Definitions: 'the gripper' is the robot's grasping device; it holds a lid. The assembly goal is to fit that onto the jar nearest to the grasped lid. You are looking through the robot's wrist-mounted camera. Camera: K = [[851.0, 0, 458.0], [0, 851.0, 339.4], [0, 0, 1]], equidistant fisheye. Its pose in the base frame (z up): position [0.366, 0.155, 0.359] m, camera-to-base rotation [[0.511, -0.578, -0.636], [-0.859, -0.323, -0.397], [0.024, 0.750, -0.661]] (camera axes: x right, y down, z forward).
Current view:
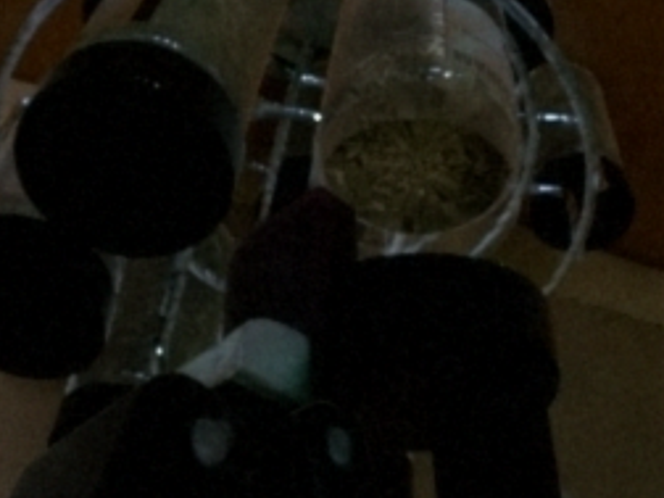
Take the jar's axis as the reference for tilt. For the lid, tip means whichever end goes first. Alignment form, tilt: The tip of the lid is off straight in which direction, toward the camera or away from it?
The tip is off straight by 12° toward the camera.
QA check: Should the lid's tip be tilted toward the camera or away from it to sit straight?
The tip should be tilted 12° away from the camera.
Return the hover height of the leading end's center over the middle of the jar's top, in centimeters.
4.5 cm
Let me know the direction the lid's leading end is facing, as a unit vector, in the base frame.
[0.15, 0.14, -0.98]
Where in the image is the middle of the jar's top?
(417, 166)
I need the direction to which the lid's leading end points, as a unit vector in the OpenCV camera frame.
[-0.07, -0.87, 0.49]
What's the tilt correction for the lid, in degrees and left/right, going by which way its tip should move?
3° right
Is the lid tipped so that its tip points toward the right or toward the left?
Its tip points toward the left.
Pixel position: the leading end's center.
(416, 331)
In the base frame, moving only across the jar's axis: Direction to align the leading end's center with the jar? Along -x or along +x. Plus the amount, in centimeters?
0.0 cm
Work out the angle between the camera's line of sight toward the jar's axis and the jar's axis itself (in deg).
37 deg
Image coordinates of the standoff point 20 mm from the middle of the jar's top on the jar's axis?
(416, 231)
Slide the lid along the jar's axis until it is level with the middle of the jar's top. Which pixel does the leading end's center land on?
(418, 166)
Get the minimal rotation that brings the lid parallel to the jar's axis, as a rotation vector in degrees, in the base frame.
[-8, 9, 0]
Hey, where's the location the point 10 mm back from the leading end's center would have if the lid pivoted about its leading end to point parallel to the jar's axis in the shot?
(415, 379)
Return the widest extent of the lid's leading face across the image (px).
275 px
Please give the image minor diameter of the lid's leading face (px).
142 px
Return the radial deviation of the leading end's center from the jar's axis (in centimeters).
0.0 cm
